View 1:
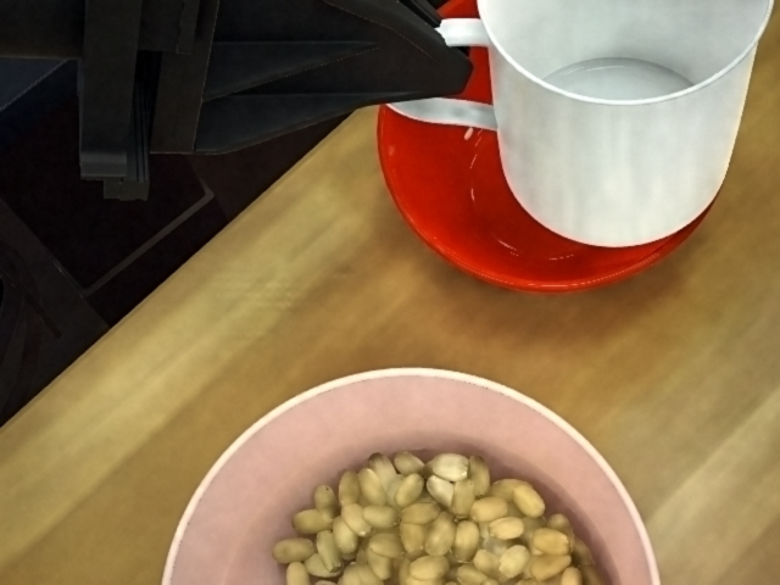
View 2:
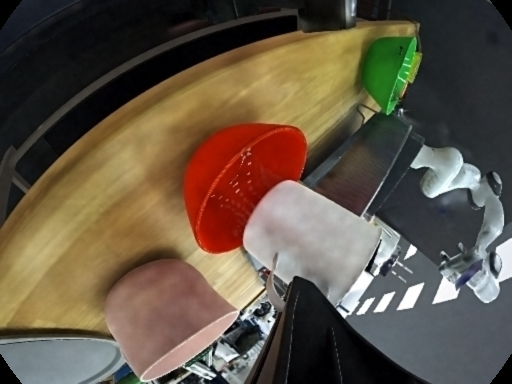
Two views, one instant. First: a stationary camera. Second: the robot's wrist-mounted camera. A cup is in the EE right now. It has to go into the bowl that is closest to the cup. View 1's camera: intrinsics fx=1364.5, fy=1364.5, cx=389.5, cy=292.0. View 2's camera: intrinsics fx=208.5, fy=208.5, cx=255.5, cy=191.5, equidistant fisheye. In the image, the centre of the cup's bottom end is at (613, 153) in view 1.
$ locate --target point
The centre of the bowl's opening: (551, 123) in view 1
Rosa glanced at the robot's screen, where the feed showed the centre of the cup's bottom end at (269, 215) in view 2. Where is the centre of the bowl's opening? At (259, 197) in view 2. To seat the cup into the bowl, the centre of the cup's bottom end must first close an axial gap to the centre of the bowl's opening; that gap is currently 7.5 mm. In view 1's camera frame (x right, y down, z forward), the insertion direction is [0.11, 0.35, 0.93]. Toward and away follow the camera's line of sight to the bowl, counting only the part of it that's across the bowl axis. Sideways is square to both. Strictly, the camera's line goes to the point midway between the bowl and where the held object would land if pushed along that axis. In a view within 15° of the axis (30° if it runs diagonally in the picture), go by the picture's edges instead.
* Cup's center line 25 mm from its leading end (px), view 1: (616, 106)
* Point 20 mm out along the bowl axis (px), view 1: (551, 92)
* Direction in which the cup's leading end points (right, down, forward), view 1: [0.11, 0.44, 0.89]
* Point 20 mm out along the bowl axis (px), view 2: (279, 213)
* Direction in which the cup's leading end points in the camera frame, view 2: [-0.74, -0.47, 0.48]
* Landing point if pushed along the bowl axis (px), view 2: (263, 210)
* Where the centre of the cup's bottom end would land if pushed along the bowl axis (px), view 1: (612, 164)
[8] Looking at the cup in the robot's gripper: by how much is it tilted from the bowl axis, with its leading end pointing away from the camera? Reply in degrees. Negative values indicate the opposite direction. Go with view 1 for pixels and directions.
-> -6
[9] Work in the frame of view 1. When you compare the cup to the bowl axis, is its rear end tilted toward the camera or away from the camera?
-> Away
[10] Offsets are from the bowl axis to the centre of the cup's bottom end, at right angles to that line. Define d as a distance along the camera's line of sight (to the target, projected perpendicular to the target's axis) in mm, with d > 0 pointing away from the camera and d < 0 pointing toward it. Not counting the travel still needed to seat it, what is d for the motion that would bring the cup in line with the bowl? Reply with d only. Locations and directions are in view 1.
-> 13
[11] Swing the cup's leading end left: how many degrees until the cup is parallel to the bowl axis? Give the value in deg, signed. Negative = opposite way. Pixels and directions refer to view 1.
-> 1
